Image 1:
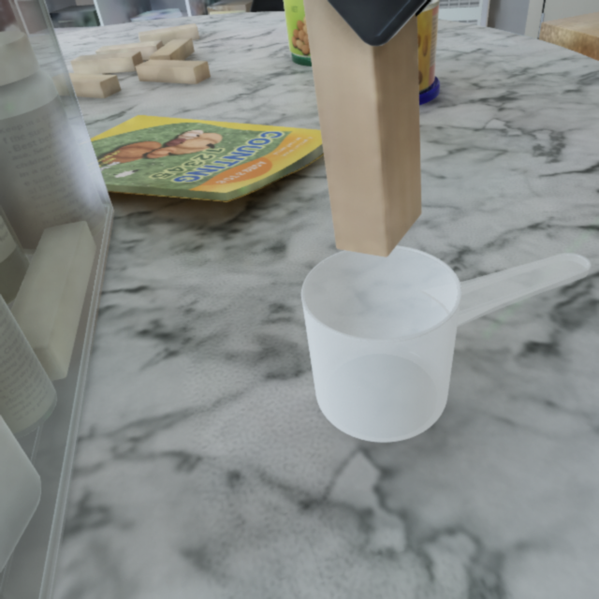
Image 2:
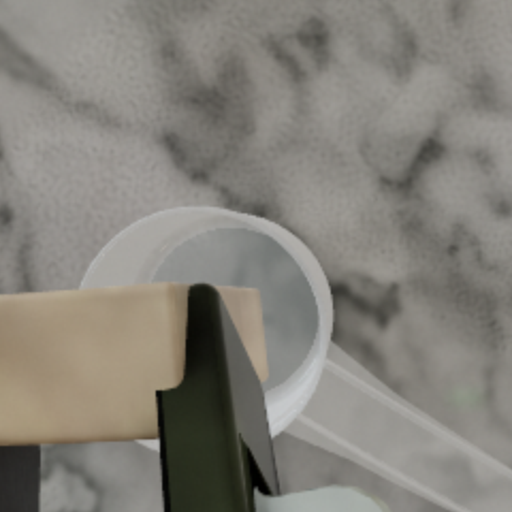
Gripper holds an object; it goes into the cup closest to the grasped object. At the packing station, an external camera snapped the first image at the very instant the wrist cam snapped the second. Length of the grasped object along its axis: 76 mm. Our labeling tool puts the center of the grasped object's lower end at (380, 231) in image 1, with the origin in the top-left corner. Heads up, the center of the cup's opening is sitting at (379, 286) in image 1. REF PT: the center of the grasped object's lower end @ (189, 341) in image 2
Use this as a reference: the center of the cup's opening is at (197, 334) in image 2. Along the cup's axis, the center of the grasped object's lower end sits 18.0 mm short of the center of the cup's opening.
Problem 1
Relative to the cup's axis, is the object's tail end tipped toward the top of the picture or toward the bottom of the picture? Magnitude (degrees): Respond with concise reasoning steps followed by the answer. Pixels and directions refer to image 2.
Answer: Leading end at (189, 341)
50 mm back along its center line: (118, 356)
If it were straight, that would be at (118, 383)
The difference has a component of 27.1 px toward the top of the picture
At about 8.07 px/mm, that's 27.1 / 8.07 = 3.4 mm
Its tail end leans asin(3.4 / 50) = 4° that way, so its leading end points toward the bottom of the picture
Final answer: 4° up

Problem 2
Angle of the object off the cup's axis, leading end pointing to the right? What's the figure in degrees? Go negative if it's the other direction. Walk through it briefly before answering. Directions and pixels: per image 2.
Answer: Leading end at (189, 341)
50 mm back along its center line: (118, 356)
If it were straight, that would be at (118, 383)
The difference has a component of 0.9 px to the left
At about 8.13 px/mm, that's 0.9 / 8.13 = 0.1 mm
Its tail end leans asin(0.1 / 50) = 0° that way
Final answer: 0

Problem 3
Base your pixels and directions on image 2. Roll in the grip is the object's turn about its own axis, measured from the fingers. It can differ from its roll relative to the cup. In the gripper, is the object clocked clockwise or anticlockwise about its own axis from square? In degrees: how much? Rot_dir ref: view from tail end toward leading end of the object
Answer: 8° clockwise

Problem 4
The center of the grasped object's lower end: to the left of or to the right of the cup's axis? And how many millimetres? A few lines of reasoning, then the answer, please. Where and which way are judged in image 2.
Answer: Leading end at (189, 341), cup at (197, 334)
Gap along the axis ≈ 18.0 mm
Pushed straight in, it lands at (206, 330)
Its miss has a component of 9.6 px to the right
Scale that way ≈ 5.48 px/mm
Offset = 9.6 / 5.48 = 1.8 mm
Final answer: 1.8 mm right

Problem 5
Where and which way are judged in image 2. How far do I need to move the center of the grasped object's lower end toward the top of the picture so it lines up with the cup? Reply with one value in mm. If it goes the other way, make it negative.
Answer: -0.7

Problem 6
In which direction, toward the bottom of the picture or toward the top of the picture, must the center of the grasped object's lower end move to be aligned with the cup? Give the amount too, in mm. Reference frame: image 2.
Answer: 0.7 mm down
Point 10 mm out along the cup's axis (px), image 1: (379, 259)
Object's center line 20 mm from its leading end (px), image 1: (375, 163)
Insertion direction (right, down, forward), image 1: [0.10, 0.78, 0.61]
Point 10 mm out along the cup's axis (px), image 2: (187, 339)
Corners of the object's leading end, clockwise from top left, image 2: (112, 301), (259, 287), (269, 379), (120, 392)
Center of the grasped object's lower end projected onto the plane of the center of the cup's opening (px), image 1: (380, 283)

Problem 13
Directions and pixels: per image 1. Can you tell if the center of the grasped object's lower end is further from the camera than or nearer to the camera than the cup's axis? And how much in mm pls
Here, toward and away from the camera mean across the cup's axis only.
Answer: 1.8 mm further

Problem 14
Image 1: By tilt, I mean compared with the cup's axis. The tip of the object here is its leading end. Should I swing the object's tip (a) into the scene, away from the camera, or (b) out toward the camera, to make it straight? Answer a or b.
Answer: a

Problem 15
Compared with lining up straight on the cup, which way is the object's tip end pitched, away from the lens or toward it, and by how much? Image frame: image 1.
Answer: Toward the lens, 2°

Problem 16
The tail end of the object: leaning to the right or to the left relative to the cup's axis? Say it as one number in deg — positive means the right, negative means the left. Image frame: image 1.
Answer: -3
